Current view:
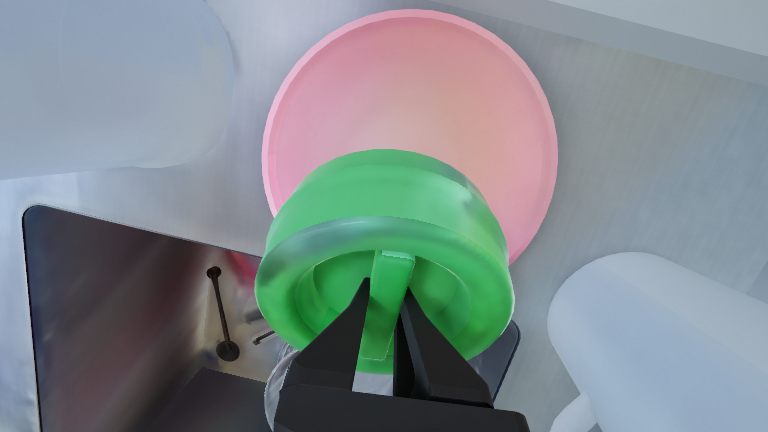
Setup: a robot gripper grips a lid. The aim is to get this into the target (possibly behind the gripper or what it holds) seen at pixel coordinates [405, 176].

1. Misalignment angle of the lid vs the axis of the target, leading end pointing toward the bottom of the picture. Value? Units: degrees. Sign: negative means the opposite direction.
-23
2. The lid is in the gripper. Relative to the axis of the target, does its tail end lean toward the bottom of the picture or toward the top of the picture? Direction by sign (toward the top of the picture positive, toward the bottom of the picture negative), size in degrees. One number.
-23
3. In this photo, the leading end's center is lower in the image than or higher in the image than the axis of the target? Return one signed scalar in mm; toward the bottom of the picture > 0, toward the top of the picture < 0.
34.5
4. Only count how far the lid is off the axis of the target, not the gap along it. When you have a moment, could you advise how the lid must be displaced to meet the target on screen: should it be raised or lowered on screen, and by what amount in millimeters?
Raised, 34.5 mm
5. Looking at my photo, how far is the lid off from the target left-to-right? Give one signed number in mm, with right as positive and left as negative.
-10.7 mm
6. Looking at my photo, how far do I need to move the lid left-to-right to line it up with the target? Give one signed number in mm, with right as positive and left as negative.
+10.7 mm
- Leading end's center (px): [387, 239]
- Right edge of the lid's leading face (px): [491, 242]
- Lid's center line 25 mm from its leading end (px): [385, 270]
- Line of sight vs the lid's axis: 44 degrees
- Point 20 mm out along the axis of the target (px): [405, 181]
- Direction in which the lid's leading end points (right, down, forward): [0.06, -0.64, 0.77]
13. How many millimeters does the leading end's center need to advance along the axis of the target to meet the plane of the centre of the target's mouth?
Hard to tell from nearly end-on: probably 25 to 48 mm. A look from the side would help.
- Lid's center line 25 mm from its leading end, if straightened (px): [385, 255]
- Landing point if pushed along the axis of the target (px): [389, 224]
